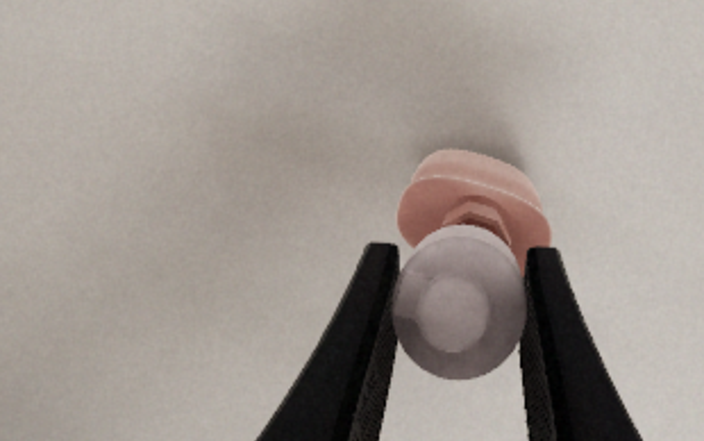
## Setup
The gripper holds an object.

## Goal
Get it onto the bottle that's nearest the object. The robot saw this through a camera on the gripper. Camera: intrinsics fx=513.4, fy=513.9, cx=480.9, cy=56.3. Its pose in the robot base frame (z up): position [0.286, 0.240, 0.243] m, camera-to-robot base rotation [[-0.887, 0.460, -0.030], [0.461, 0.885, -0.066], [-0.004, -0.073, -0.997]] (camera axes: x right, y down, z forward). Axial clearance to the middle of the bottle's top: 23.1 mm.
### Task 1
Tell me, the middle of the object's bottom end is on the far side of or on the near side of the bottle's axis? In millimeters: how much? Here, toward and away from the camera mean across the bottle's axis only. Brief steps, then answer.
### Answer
Leading end at (462, 285), bottle at (472, 251)
Gap along the axis ≈ 23.1 mm
Pushed straight on, it lands at (465, 251)
Its miss has a component of 1.1 px to the far side
Scale that way ≈ 3.99 px/mm
Offset = 1.1 / 3.99 = 0.3 mm
Final answer: 0.3 mm to the far side

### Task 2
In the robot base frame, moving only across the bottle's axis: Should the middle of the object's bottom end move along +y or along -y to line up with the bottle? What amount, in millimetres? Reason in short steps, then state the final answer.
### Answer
Move right ≈ 1.7 mm, along [-0.84, 0.54, 0.00]
Move to the far side ≈ -0.3 mm, along [0.54, 0.84, 0.00]
y: 1.7 × 0.54 + -0.3 × 0.84 = 0.7 mm
Final answer: 0.7 mm +y

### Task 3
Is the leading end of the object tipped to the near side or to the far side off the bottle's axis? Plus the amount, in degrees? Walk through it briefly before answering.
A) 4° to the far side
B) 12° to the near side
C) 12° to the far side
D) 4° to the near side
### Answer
Leading end at (462, 285)
10 mm back along its center line: (459, 300)
If it were straight, that would be at (460, 304)
The difference has a component of 3.6 px to the near side
At about 5.35 px/mm, that's 3.6 / 5.35 = 0.7 mm
Its back end leans asin(0.7 / 10) = 4° that way, so its leading end points to the far side
Final answer: A

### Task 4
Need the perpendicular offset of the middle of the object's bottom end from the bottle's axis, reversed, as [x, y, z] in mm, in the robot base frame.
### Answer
[-1.6, 0.7, 0.0]

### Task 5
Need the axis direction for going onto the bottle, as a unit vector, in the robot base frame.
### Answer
[0.00, 0.00, -1.00]
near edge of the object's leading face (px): (467, 223)
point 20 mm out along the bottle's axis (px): (470, 279)
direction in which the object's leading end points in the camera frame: [0.01, 0.14, 0.99]
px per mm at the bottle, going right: 3.9
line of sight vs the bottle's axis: 17°
